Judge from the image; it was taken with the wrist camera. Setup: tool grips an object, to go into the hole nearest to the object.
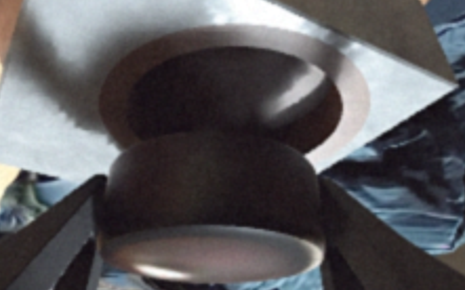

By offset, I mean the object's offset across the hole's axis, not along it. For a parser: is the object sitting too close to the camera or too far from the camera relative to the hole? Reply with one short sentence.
It is too far from the camera.

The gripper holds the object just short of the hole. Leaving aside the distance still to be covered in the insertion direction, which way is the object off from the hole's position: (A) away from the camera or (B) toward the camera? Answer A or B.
A

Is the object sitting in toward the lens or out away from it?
out

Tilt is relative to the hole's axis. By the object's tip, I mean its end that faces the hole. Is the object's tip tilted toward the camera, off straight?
Yes.

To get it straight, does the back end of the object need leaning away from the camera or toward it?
Toward the camera

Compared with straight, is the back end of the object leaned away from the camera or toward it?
Away from the camera

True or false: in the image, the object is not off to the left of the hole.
False
